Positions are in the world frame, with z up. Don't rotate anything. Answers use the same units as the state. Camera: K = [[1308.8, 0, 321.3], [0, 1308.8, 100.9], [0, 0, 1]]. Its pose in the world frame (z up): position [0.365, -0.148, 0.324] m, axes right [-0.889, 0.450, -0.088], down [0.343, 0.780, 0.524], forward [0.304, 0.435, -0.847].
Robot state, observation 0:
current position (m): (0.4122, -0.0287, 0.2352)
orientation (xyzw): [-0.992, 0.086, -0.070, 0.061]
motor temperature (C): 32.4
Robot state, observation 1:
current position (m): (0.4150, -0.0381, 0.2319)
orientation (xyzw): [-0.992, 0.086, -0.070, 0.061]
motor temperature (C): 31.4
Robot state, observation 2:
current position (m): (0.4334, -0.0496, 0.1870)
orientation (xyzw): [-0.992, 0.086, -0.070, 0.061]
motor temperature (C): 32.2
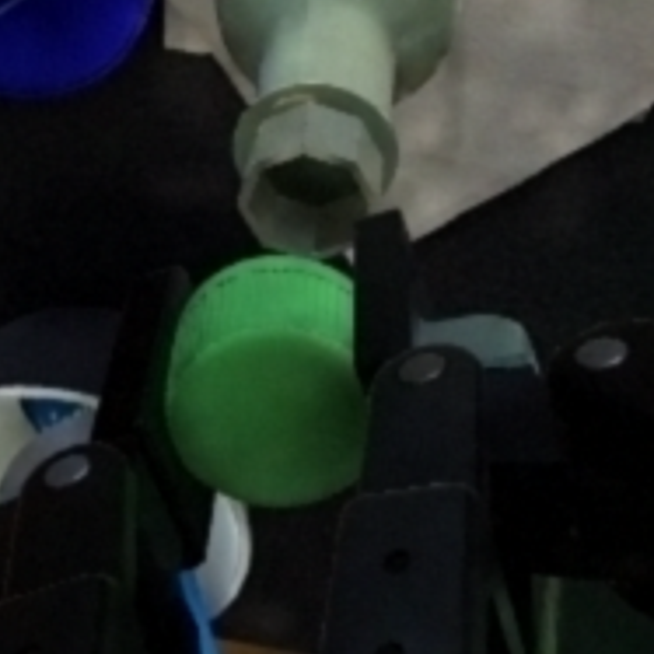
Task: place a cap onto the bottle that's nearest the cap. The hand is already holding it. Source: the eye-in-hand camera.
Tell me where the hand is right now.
(0.4334, -0.0496, 0.1870)
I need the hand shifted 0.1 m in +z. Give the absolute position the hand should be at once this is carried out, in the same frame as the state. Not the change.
(0.4334, -0.0496, 0.2870)
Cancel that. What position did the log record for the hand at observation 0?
(0.4122, -0.0287, 0.2352)
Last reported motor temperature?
32.2 C
